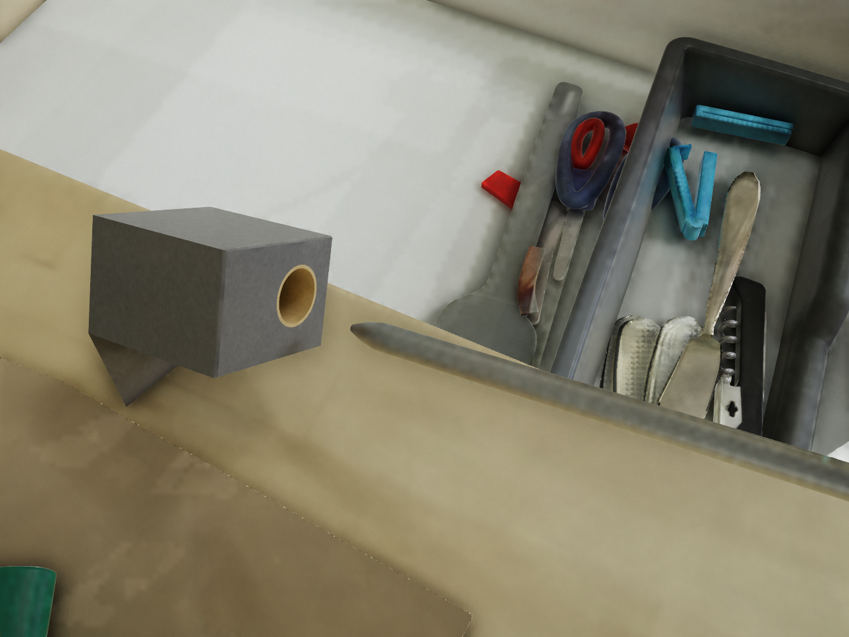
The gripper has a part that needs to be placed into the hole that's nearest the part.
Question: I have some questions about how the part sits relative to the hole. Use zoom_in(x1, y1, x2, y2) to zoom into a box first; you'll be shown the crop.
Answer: zoom_in(200, 180, 460, 440)
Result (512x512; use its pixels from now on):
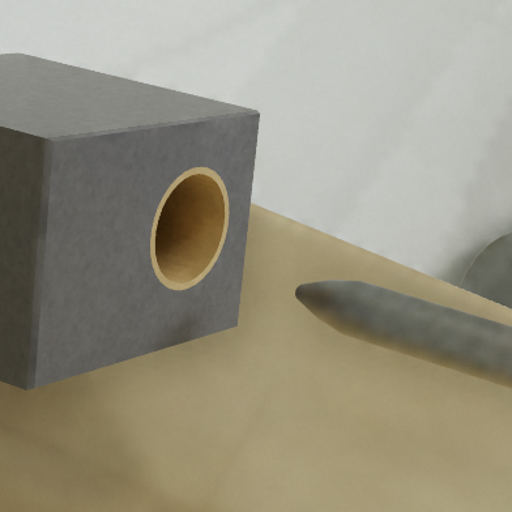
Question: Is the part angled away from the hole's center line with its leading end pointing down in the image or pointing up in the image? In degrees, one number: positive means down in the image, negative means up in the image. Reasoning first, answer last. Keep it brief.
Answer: Leading end at (298, 291)
20 mm back along its center line: (454, 338)
If it were straight, that would be at (455, 337)
The difference has a component of 1.0 px down in the image
At about 9.56 px/mm, that's 1.0 / 9.56 = 0.1 mm
Its tail end leans asin(0.1 / 20) = 0° that way
Answer: 0
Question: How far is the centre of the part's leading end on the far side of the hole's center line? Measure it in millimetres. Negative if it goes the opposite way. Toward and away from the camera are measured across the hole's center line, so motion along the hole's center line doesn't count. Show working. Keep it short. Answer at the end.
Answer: Leading end at (298, 291), hole at (190, 228)
Gap along the axis ≈ 10.0 mm
Pushed straight in, it lands at (225, 269)
Its miss has a component of 44.5 px away from the camera
Scale that way ≈ 5.2 px/mm
Offset = 44.5 / 5.2 = 8.6 mm
Answer: +8.6
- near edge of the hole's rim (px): (158, 219)
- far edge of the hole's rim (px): (221, 238)
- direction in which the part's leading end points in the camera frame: [-0.86, -0.24, 0.46]
